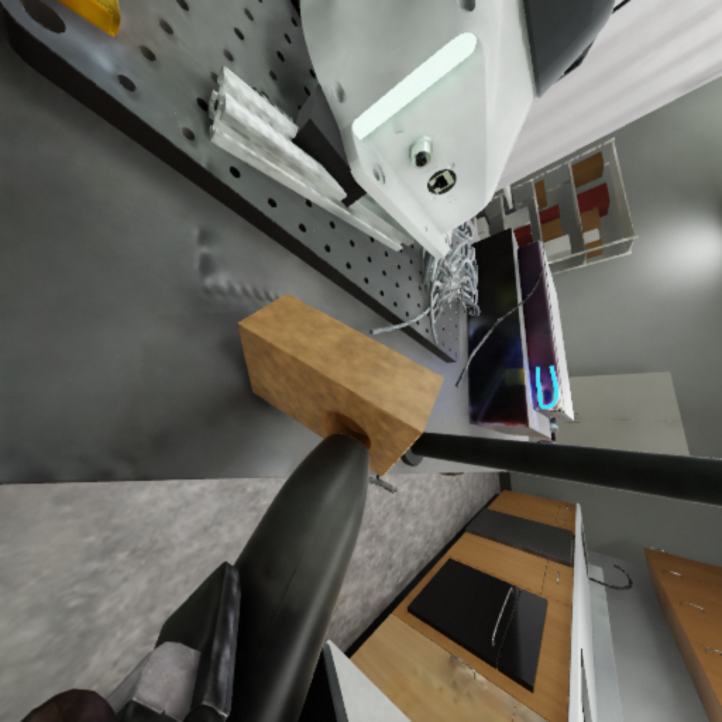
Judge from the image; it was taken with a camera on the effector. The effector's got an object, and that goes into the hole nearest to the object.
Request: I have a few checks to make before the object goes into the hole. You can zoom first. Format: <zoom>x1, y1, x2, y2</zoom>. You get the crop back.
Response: <zoom>90, 272, 540, 722</zoom>
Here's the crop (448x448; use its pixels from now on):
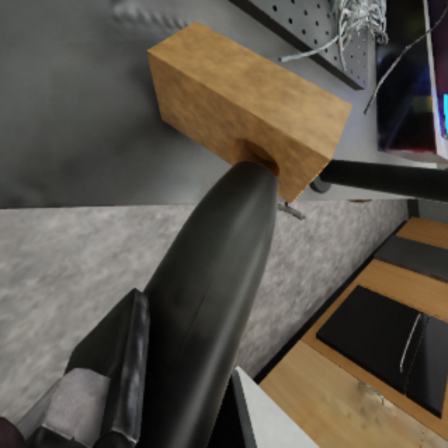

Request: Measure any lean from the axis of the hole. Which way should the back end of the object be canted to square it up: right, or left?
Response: It should be canted left.

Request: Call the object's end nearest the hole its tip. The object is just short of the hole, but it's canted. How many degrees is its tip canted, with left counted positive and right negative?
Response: +7°

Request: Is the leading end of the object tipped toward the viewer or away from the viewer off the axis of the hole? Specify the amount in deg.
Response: 2° away
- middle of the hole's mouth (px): (253, 159)
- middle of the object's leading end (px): (257, 173)
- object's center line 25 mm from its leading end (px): (235, 221)
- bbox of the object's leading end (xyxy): [236, 158, 279, 187]
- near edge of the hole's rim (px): (260, 146)
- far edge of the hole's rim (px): (246, 169)
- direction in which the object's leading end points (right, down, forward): [0.36, -0.62, 0.69]
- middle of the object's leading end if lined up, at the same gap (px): (248, 165)
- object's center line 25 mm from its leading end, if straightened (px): (229, 218)
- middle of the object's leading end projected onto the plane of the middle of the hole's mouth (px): (261, 166)
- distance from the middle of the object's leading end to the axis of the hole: 6.2 mm
